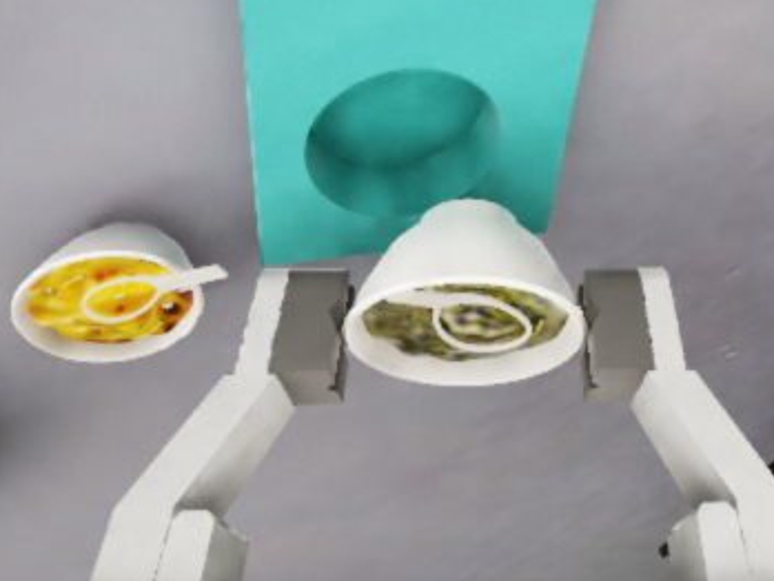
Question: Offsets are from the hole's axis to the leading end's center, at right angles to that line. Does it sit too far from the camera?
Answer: Yes.

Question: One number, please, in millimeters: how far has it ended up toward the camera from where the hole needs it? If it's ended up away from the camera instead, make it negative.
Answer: -7.4 mm

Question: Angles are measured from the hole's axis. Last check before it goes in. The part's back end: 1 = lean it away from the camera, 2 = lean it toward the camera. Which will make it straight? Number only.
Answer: 2

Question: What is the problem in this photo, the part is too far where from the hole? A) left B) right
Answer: B

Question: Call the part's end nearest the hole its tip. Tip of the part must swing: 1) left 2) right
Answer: 1

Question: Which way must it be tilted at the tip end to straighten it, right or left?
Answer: left

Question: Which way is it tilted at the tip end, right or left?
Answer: right
